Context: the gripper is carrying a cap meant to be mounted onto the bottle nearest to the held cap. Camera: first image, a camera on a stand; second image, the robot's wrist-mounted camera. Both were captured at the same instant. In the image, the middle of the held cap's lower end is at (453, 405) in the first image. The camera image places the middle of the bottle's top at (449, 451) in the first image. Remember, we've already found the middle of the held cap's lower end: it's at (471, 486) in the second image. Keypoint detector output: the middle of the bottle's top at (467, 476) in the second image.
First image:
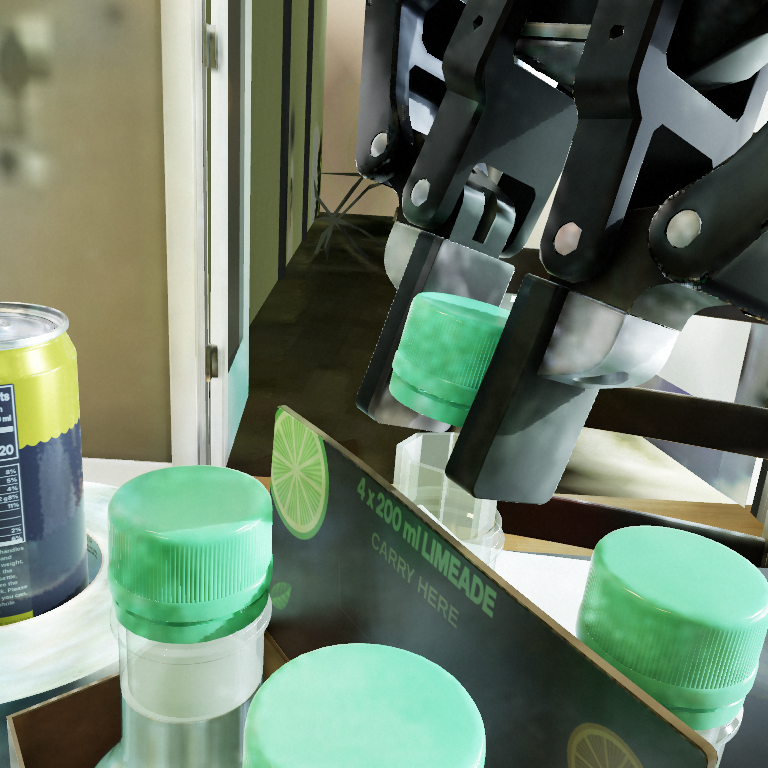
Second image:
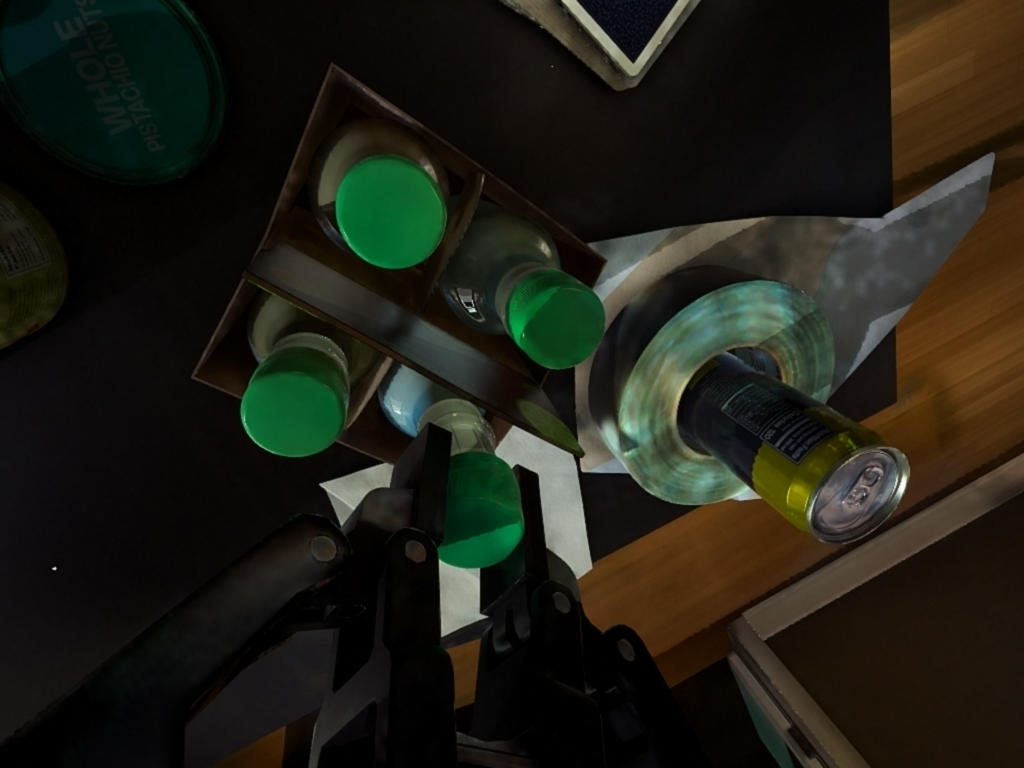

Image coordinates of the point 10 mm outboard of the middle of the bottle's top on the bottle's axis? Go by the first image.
(454, 404)
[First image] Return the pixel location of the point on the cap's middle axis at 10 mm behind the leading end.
(468, 355)
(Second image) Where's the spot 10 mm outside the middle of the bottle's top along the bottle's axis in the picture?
(474, 495)
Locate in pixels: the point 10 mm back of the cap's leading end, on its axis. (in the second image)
(473, 512)
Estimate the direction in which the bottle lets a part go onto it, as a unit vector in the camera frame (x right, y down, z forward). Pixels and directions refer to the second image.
[-0.26, -0.39, 0.88]
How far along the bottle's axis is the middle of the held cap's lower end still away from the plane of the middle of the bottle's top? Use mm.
11.3 mm
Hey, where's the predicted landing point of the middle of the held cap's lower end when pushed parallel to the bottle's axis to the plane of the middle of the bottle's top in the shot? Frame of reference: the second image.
(464, 465)
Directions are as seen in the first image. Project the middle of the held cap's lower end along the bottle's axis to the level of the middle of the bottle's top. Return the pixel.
(447, 459)
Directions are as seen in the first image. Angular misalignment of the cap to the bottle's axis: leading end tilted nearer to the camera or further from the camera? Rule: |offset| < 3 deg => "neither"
nearer
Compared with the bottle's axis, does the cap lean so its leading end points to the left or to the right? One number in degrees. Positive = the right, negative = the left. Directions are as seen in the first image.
-10
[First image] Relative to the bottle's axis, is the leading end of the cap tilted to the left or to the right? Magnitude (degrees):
left, 10 deg
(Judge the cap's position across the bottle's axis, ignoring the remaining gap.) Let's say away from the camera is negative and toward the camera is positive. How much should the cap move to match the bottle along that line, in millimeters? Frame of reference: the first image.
-4.1 mm
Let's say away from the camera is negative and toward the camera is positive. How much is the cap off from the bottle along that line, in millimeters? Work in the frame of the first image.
+4.1 mm
